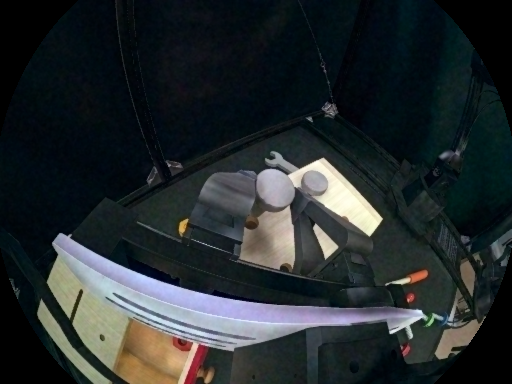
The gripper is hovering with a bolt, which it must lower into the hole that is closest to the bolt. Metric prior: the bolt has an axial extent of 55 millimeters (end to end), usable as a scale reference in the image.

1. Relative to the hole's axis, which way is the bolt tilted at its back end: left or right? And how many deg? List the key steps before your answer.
Lower end at (254, 211)
50 mm back along its center line: (273, 189)
If it were straight, that would be at (261, 179)
The difference has a component of 14.2 px right
At about 1.28 px/mm, that's 14.2 / 1.28 = 11.1 mm
Its back end leans asin(11.1 / 50) = 13° that way, so its lower end points left
Answer: 13 deg right

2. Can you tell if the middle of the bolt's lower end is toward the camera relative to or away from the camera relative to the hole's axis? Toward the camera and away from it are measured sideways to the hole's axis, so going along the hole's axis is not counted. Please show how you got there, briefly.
Lower end at (254, 211), hole at (251, 222)
Gap along the axis ≈ 6.2 mm
Pushed straight in, it lands at (254, 214)
Its miss has a component of 8.9 px away from the camera
Scale that way ≈ 0.86 px/mm
Offset = 8.9 / 0.86 = 10.3 mm
Answer: away

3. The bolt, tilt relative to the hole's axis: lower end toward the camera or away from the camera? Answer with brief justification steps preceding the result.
Lower end at (254, 211)
50 mm back along its center line: (273, 189)
If it were straight, that would be at (261, 179)
The difference has a component of 5.8 px toward the camera
At about 0.99 px/mm, that's 5.8 / 0.99 = 5.9 mm
Its back end leans asin(5.9 / 50) = 7° that way, so its lower end points away from the camera
Answer: away
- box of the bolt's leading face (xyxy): [247, 204, 261, 217]
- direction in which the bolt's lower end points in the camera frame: [-0.30, 0.42, 0.85]
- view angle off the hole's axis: 26 deg
